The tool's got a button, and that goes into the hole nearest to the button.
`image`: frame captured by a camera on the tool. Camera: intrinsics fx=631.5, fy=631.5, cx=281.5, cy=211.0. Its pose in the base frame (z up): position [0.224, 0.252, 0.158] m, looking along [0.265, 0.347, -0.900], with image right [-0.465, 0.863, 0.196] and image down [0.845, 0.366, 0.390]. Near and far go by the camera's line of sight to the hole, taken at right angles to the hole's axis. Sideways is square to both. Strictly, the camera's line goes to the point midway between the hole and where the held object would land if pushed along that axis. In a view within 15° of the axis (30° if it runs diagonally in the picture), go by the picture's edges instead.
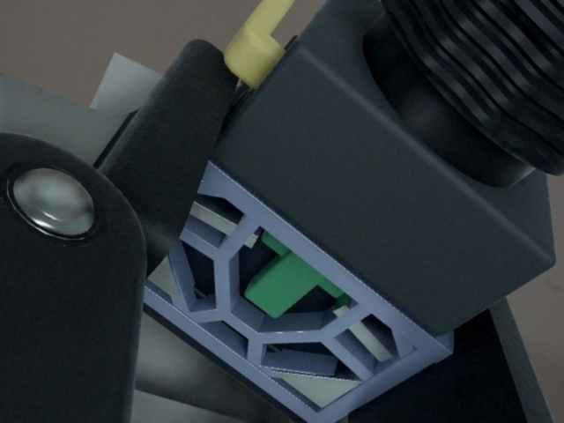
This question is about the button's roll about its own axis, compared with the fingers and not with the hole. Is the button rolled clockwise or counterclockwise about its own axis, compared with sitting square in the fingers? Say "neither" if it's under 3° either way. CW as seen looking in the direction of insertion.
Clockwise
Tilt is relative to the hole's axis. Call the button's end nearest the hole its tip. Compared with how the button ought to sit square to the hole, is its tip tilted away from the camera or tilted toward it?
Toward it
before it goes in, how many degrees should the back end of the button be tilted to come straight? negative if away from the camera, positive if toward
+9°
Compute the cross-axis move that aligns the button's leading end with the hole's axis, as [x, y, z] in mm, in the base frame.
[-0.2, 0.2, -0.3]
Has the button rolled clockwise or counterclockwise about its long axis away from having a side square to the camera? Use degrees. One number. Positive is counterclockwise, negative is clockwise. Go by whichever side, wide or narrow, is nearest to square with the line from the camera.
14
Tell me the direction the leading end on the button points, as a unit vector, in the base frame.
[0.90, -0.08, -0.42]
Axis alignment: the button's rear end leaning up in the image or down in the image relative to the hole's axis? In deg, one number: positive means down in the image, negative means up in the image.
0
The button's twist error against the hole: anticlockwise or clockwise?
The twist error is clockwise.
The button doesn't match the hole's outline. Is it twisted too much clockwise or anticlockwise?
clockwise
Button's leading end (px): [230, 301]
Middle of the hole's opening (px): [203, 326]
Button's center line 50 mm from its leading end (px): [513, 38]
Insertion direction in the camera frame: [-0.50, 0.50, 0.71]
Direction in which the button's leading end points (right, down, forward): [-0.57, 0.57, 0.59]
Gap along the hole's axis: 10 mm
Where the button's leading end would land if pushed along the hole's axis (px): [201, 328]
